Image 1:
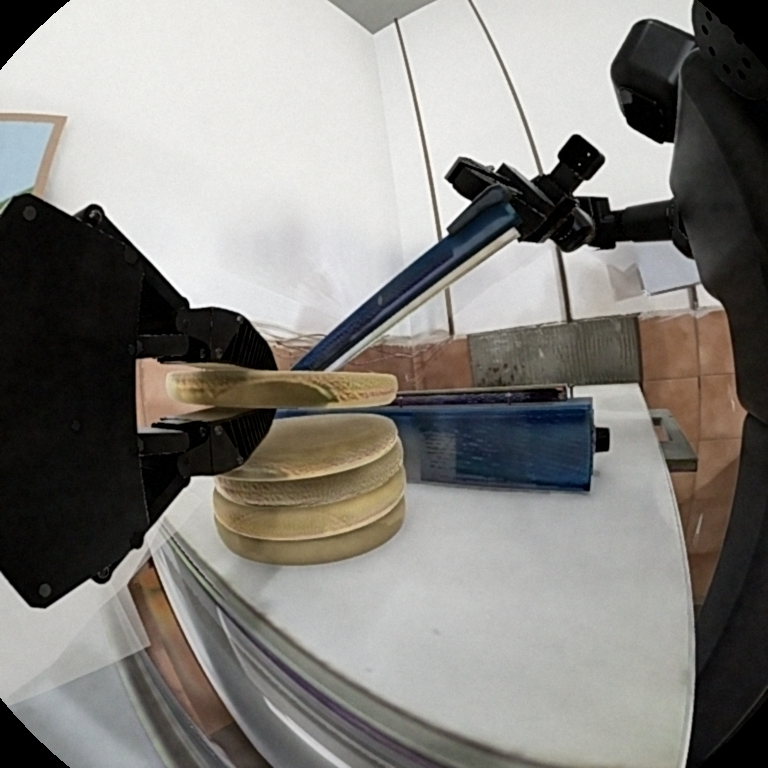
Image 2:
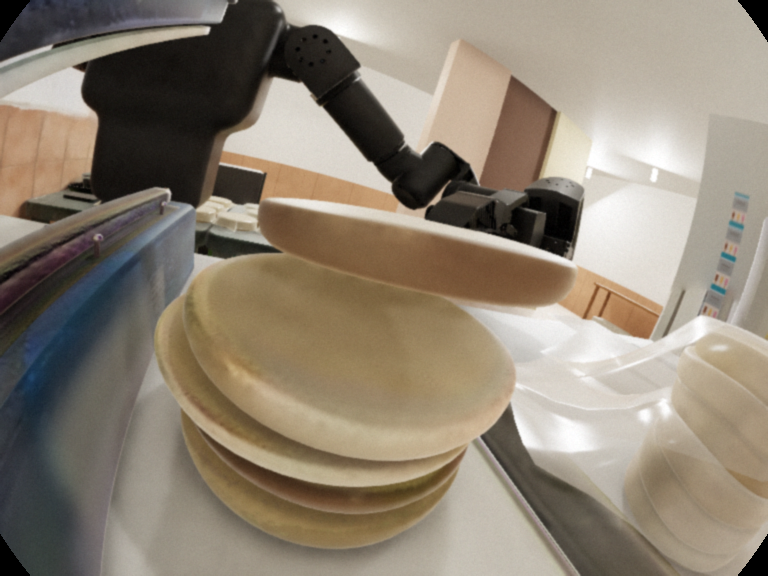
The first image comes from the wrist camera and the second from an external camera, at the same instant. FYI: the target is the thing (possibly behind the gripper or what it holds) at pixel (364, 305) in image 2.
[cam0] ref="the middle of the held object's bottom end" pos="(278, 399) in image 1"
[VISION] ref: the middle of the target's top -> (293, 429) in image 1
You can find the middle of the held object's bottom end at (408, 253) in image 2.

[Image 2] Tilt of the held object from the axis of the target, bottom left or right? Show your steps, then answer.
Bottom at (408, 253)
10 mm back along its center line: (412, 233)
If it were straight, that would be at (415, 234)
The difference has a component of 2.5 px left
At about 2.05 px/mm, that's 2.5 / 2.05 = 1.2 mm
Its back end leans asin(1.2 / 10) = 7° that way, so its bottom points right
Answer: Right
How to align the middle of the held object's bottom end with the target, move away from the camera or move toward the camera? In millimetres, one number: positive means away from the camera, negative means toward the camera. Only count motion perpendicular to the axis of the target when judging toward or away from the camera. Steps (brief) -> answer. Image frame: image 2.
Image 2: bottom at (408, 253), target at (364, 305)
Image 1: bottom at (278, 399), target at (293, 429)
Let g be the gap along the axis, d the offset away from image 2's camera, and s the offset to the right in image 2
s ≈ 12.1 mm
In image 2 it looks 30.8 mm out along the axis: 0.94 g + 0.34 d - 0.02 s = 30.8
In image 1 it looks 20.5 mm out along the axis: 0.99 g - 0.15 d - 0.03 s = 20.5
Solving: g = 24.6 mm, d = 23.3 mm
Answer: -23.3
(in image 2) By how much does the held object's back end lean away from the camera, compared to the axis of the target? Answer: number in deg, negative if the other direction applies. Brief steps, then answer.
If it were straight, the held object would be seen about 81° from end-on
It's seen about 82° from end-on
Its back end leans 82 - 81 = 1° away from the camera, so its bottom points toward the camera
Answer: 1
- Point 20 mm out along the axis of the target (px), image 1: (290, 402)
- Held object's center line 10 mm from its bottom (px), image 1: (278, 383)
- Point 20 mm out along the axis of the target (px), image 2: (377, 263)
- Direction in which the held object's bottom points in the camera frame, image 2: [-0.18, 0.95, 0.26]
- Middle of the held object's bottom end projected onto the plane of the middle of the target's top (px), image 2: (393, 298)
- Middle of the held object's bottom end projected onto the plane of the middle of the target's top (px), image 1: (283, 436)
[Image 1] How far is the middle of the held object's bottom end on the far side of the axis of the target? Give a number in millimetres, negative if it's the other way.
-24.8
